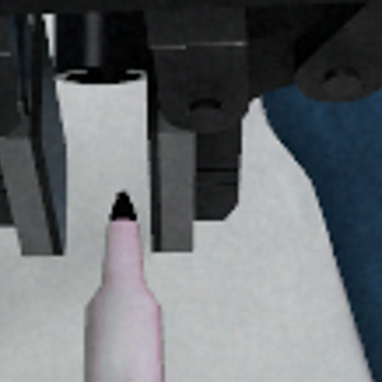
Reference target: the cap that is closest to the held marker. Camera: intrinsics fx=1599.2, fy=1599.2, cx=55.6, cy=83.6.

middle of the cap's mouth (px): [103, 77]
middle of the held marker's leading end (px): [122, 193]
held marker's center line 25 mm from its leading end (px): [123, 341]
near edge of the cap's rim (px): [102, 70]
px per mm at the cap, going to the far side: 1.0
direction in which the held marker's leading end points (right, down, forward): [0.02, -0.84, 0.54]
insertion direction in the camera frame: [-0.02, -0.99, 0.16]
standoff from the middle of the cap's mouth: 0.0190 m
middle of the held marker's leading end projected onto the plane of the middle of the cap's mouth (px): [120, 74]
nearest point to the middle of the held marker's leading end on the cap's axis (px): [105, 195]
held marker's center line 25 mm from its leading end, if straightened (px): [126, 355]

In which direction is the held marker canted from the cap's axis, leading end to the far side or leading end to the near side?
far side

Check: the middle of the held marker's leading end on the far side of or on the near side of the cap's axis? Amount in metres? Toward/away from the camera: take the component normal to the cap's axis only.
Can't tell exactly from this view: somewhere between 0.0070 m to the near side and 0.0070 m to the far side. A closer look or another angle would help.

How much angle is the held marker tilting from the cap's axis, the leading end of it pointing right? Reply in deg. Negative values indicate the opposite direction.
1
